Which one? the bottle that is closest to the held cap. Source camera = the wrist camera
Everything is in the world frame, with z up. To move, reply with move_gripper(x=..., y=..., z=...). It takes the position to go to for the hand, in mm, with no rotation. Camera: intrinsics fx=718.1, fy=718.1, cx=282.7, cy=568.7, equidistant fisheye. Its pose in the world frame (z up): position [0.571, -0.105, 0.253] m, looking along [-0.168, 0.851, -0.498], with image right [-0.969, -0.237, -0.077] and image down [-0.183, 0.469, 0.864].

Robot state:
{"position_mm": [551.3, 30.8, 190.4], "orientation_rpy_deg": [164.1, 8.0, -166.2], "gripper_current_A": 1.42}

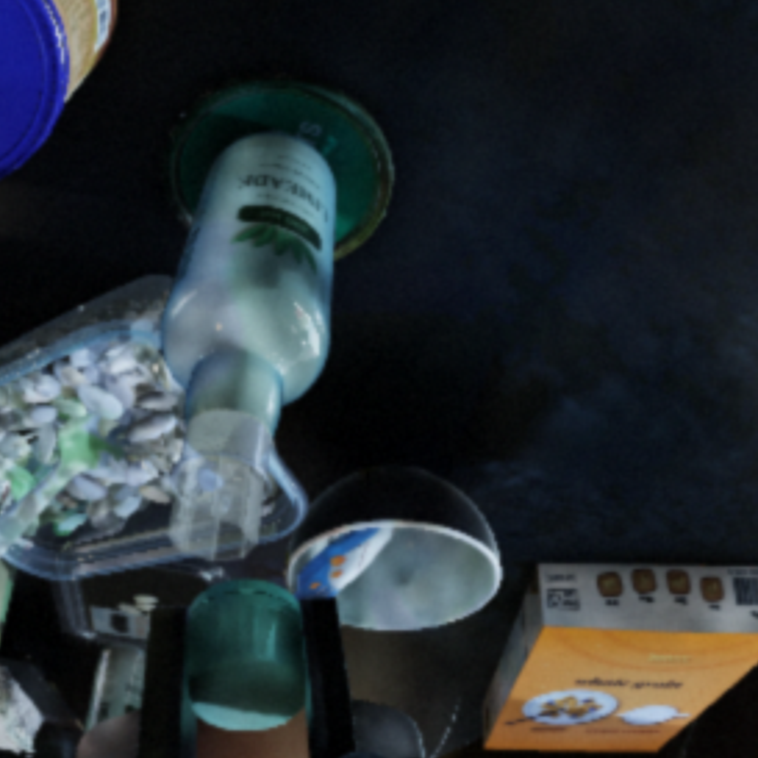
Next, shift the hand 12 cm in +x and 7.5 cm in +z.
move_gripper(x=671.3, y=30.8, z=265.4)
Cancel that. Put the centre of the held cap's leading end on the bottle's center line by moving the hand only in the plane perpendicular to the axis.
move_gripper(x=560.9, y=31.9, z=190.4)
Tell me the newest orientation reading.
[164.1, 8.0, -166.2]
